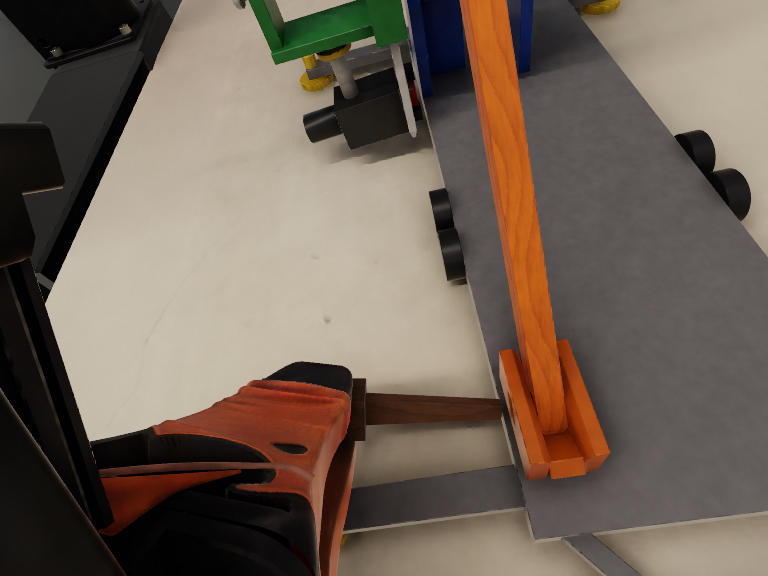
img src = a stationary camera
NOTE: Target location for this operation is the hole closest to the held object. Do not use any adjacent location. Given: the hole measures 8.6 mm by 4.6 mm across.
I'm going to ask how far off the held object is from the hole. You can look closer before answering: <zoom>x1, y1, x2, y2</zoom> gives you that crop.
<zoom>390, 360, 540, 510</zoom>
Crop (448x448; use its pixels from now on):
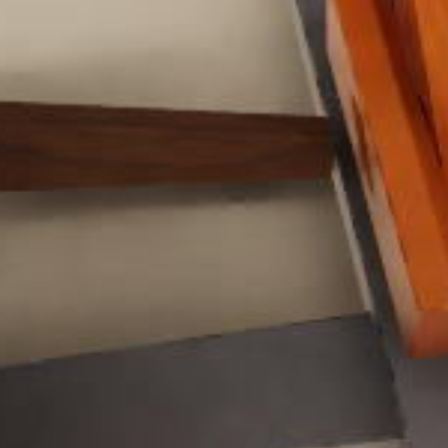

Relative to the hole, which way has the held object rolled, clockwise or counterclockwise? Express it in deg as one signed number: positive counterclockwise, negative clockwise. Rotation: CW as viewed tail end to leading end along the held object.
-5

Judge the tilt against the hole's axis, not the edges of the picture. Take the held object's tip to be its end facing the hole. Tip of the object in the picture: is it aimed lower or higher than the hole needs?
lower

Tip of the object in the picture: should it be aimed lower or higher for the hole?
higher

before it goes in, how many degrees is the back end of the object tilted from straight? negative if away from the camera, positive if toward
+10°

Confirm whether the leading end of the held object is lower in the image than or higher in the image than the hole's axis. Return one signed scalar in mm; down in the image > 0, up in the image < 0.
-0.3

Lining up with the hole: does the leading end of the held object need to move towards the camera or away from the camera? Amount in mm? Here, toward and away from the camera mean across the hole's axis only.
Unclear from this view: somewhere between 3.0 mm towards and 11.0 mm away. I'd look again from closer, or from another side.

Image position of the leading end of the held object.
(330, 147)

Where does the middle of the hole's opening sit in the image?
(363, 144)

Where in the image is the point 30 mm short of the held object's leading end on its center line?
(28, 146)

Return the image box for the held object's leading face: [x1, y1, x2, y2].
[323, 113, 337, 180]

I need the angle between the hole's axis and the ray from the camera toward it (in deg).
85 degrees

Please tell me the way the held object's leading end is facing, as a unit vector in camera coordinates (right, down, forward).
[1.00, 0.00, -0.02]

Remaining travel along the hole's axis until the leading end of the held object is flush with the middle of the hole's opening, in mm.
3.3 mm

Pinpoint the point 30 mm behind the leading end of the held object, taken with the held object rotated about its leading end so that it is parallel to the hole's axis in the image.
(36, 200)

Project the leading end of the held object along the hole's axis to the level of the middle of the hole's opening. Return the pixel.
(363, 141)

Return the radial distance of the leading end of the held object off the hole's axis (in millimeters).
0.6 mm
